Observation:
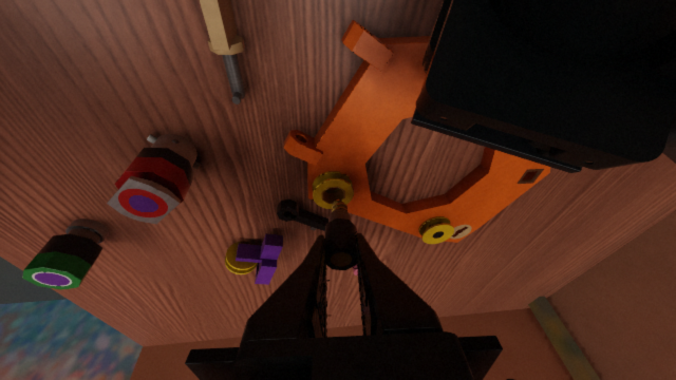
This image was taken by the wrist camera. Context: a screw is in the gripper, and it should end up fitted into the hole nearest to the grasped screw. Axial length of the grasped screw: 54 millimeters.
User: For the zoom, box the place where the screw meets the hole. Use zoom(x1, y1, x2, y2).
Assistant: zoom(270, 160, 390, 280)
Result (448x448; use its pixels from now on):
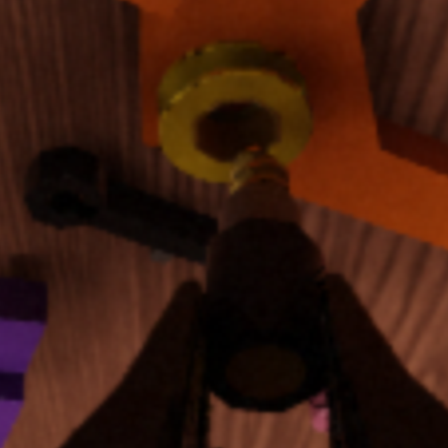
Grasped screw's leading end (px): (259, 165)
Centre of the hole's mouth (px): (237, 132)
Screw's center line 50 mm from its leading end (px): (265, 355)
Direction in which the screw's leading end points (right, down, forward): [-0.02, -0.58, 0.82]
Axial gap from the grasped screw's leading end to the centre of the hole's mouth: 12.7 mm
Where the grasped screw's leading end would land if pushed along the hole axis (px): (252, 122)
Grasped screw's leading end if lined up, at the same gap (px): (243, 175)
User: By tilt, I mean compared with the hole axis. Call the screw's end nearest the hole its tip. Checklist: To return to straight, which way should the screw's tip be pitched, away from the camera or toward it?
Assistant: The tip should be pitched 9° toward the camera.
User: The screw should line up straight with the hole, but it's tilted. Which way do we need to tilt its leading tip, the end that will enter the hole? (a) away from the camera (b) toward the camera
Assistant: b
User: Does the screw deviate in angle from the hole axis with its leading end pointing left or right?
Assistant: Right
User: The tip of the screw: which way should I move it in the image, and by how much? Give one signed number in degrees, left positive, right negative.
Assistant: 5°
